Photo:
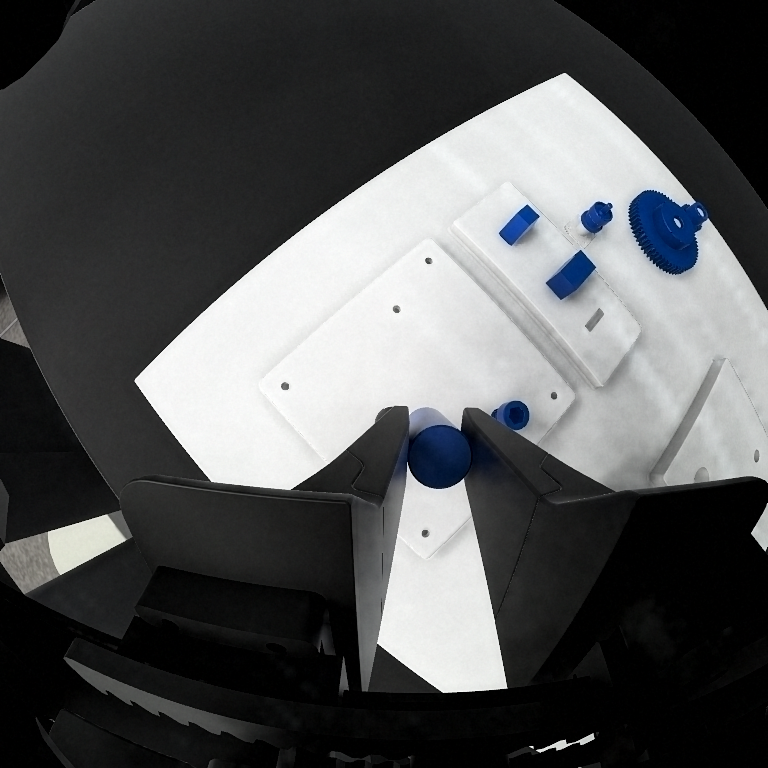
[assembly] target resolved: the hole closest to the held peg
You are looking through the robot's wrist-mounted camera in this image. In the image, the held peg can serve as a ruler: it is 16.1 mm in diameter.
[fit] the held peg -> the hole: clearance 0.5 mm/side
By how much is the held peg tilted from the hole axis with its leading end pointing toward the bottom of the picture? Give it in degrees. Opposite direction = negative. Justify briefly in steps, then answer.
Leading end at (425, 429)
30 mm back along its center line: (433, 443)
If it were straight, that would be at (446, 426)
The difference has a component of 16.8 px toward the bottom of the picture
At about 3.44 px/mm, that's 16.8 / 3.44 = 4.9 mm
Its tail end leans asin(4.9 / 30) = 9° that way, so its leading end points toward the top of the picture
Final answer: -9
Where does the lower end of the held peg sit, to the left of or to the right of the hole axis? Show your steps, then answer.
Leading end at (425, 429), hole at (394, 424)
Gap along the axis ≈ 30.6 mm
Pushed straight in, it lands at (411, 430)
Its miss has a component of 17.4 px to the right
Scale that way ≈ 2.25 px/mm
Offset = 17.4 / 2.25 = 7.7 mm
Final answer: Right
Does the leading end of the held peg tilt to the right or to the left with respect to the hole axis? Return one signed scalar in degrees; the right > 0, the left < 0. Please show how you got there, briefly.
Leading end at (425, 429)
30 mm back along its center line: (433, 443)
If it were straight, that would be at (446, 426)
The difference has a component of 12.9 px to the left
At about 3.34 px/mm, that's 12.9 / 3.34 = 3.9 mm
Its tail end leans asin(3.9 / 30) = 7° that way, so its leading end points to the right
Final answer: 7
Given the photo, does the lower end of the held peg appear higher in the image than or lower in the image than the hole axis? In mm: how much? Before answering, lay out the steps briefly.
Leading end at (425, 429), hole at (394, 424)
Gap along the axis ≈ 30.6 mm
Pushed straight in, it lands at (411, 430)
Its miss has a component of 5.8 px toward the bottom of the picture
Scale that way ≈ 2.27 px/mm
Offset = 5.8 / 2.27 = 2.6 mm
Final answer: Lower, 2.6 mm
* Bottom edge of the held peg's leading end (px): (425, 450)
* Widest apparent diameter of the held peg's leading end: 44 px
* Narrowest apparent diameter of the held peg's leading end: 43 px
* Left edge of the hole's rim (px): (374, 424)
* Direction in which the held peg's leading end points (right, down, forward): [0.03, -0.03, 1.00]
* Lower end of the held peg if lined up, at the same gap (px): (404, 422)
